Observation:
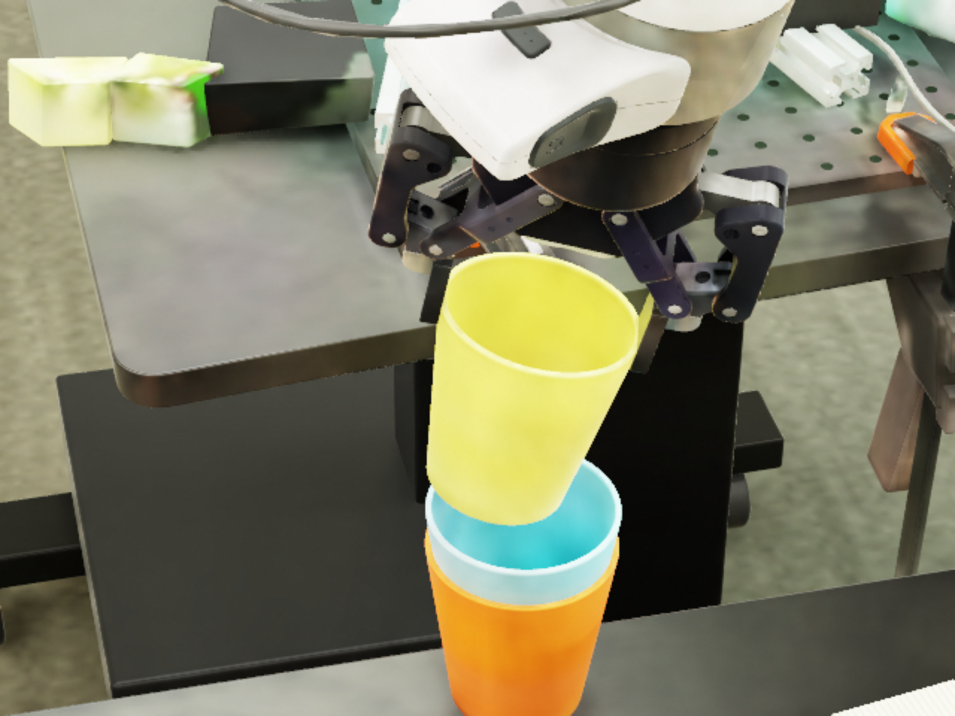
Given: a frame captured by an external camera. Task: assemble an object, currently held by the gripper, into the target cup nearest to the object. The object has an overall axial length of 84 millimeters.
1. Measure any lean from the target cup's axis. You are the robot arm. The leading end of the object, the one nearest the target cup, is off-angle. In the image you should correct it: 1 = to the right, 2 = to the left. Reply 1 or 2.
1

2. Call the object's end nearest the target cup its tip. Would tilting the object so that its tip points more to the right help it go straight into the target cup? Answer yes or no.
yes

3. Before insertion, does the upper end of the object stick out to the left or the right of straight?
right

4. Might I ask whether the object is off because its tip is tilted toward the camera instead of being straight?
Yes

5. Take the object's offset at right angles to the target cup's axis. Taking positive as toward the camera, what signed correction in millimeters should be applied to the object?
-2 mm

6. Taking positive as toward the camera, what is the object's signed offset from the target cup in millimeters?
+2 mm

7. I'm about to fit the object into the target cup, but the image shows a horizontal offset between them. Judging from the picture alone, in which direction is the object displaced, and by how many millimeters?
Left, 12 mm.
